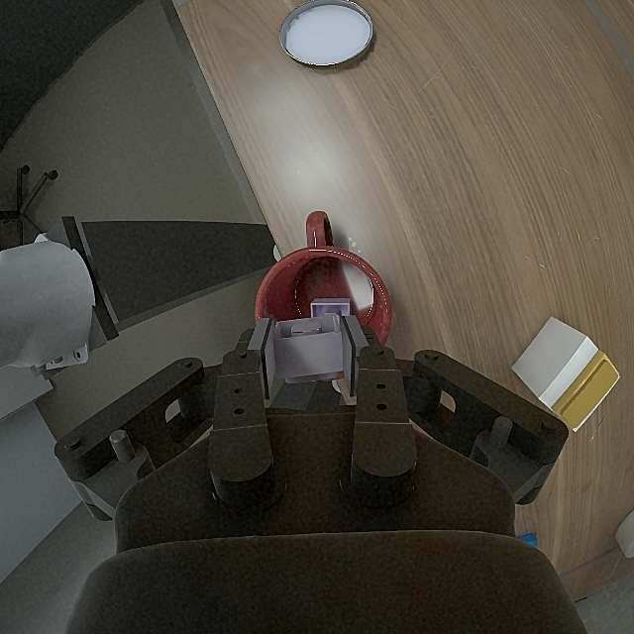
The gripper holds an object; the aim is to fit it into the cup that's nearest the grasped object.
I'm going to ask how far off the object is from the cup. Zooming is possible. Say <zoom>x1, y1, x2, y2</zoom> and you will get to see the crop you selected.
<zoom>170, 210, 400, 440</zoom>
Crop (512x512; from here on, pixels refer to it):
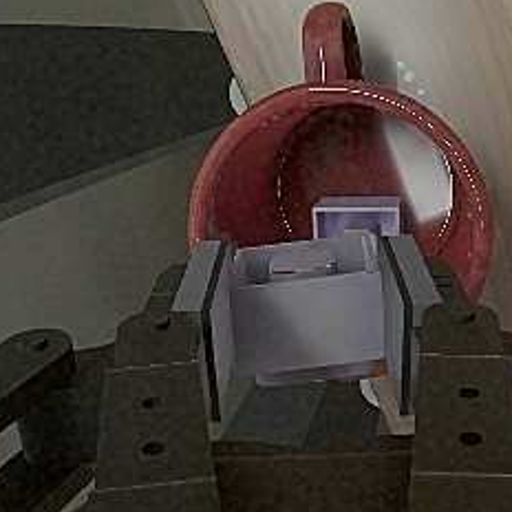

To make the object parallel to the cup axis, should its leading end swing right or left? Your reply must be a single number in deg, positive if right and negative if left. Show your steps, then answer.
Leading end at (307, 278)
30 mm back along its center line: (308, 322)
If it were straight, that would be at (278, 321)
The difference has a component of 29.2 px right
At about 4.73 px/mm, that's 29.2 / 4.73 = 6.2 mm
Its back end leans asin(6.2 / 30) = 12° that way, so its leading end points left
Answer: 12

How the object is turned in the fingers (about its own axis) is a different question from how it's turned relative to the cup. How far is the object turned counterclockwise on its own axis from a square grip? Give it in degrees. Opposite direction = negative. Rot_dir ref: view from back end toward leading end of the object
6

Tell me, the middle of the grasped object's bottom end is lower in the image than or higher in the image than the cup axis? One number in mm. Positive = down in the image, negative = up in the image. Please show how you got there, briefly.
Leading end at (307, 278), cup at (335, 238)
Gap along the axis ≈ 37.6 mm
Pushed straight in, it lands at (332, 239)
Its miss has a component of 1.1 px down in the image
Scale that way ≈ 3.28 px/mm
Offset = 1.1 / 3.28 = 0.3 mm
Answer: 0.3
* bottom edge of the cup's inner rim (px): (335, 366)
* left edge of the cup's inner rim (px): (202, 233)
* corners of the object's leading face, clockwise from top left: (237, 249), (367, 232), (375, 306), (249, 322)
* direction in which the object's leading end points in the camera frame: [-0.04, -0.25, 0.97]
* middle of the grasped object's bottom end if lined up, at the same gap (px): (311, 277)
